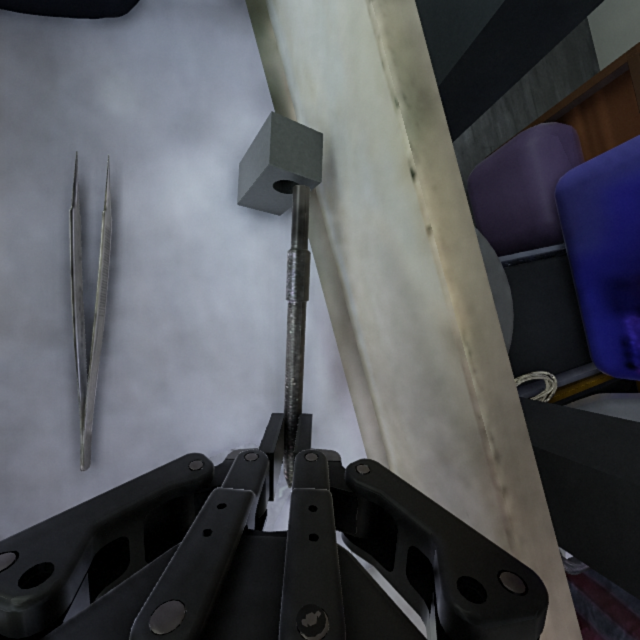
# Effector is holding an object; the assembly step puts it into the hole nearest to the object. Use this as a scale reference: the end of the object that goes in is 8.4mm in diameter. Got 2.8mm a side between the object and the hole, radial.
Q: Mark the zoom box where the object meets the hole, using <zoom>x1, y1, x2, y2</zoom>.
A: <zoom>260, 160, 360, 260</zoom>
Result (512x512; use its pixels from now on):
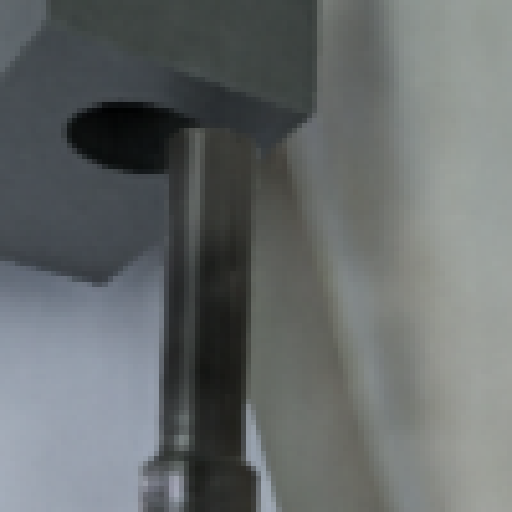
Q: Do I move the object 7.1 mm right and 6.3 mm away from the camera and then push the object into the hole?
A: Not yet. That move goes the wrong way. Tilt the object's rear end 8.4 degrees toward the camera, pivoting on its leading end. Move the object 7.1 mm left and 6.3 mm away from the camera. Then slide it straight in.
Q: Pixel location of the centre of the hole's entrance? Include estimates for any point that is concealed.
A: (137, 139)
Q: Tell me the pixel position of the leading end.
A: (213, 142)
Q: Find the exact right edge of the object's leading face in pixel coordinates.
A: (258, 146)
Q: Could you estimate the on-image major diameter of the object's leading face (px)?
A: 90 px
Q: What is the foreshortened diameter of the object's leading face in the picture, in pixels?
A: 31 px
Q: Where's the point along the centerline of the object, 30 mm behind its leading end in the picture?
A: (200, 469)
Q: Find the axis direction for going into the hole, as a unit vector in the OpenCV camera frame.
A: [0.03, -1.00, 0.07]
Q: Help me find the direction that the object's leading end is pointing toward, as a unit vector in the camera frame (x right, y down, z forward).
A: [0.05, -1.00, -0.08]
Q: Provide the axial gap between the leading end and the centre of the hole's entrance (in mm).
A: 2.9 mm
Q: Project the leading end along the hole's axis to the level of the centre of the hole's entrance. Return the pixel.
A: (214, 112)
